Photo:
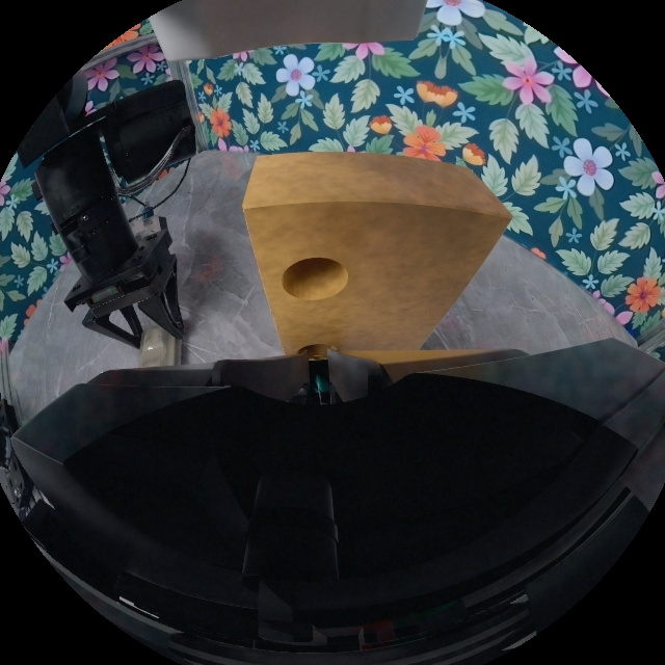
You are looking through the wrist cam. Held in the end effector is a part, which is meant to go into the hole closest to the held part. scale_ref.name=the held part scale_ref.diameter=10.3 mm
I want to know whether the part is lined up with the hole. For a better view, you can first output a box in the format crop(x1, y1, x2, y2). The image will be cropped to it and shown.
crop(250, 310, 360, 420)
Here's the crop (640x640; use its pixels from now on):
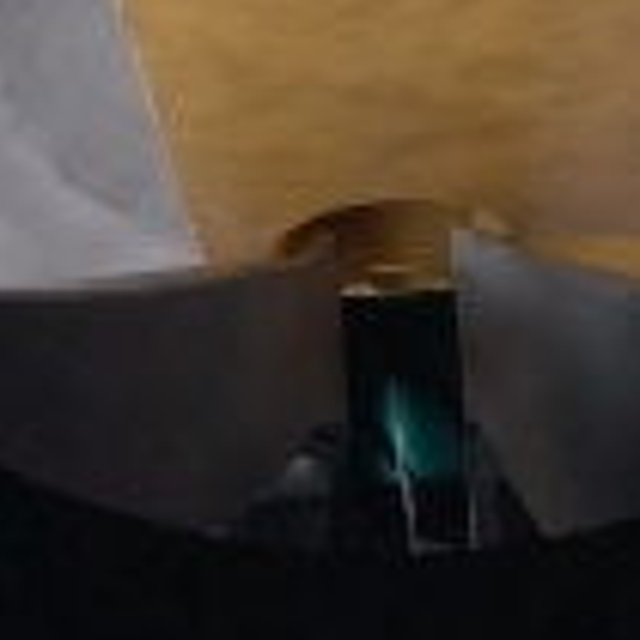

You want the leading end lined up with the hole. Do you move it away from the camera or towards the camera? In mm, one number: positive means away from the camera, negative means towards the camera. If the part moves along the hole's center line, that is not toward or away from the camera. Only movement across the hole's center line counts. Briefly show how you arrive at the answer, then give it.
Leading end at (395, 268), hole at (390, 250)
Gap along the axis ≈ 1.5 mm
Pushed straight in, it lands at (393, 246)
Its miss has a component of 3.8 px towards the camera
Scale that way ≈ 6.02 px/mm
Offset = 3.8 / 6.02 = 0.6 mm
Answer: 0.6

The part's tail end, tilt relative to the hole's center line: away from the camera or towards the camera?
Away
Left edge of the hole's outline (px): (271, 261)
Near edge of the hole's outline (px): (385, 200)
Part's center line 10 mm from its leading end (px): (407, 420)
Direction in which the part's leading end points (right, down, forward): [-0.07, -1.00, 0.02]
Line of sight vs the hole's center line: 67 degrees
